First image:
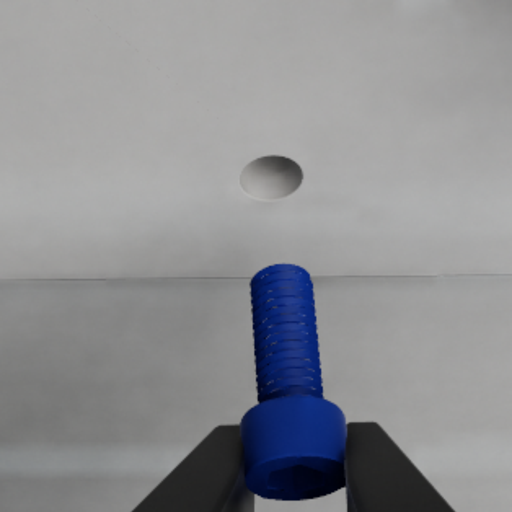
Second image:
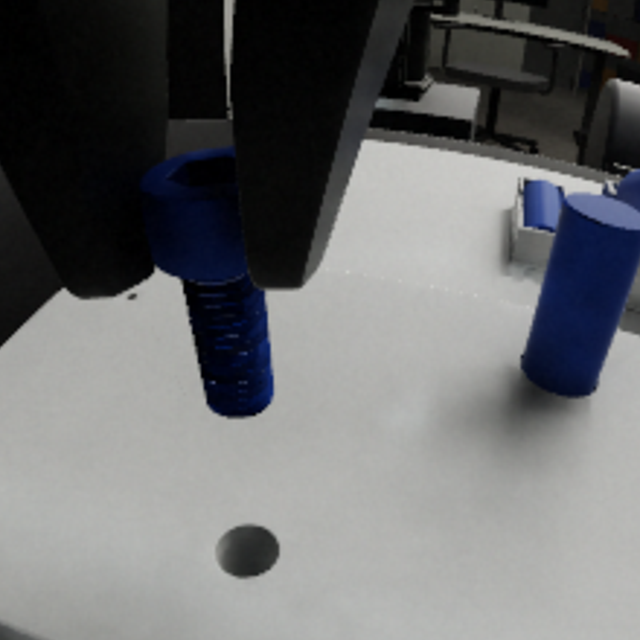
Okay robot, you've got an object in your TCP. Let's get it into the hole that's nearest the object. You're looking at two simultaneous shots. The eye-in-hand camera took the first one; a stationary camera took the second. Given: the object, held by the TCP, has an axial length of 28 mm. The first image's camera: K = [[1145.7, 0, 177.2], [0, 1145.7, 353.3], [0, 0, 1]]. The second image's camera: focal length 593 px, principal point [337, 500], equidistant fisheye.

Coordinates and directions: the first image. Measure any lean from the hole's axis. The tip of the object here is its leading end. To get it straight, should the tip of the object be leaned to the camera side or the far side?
Lean it 4° to the far side.

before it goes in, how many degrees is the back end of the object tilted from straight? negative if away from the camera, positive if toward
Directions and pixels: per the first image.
-4°

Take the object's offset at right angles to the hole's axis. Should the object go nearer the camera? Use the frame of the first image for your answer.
No
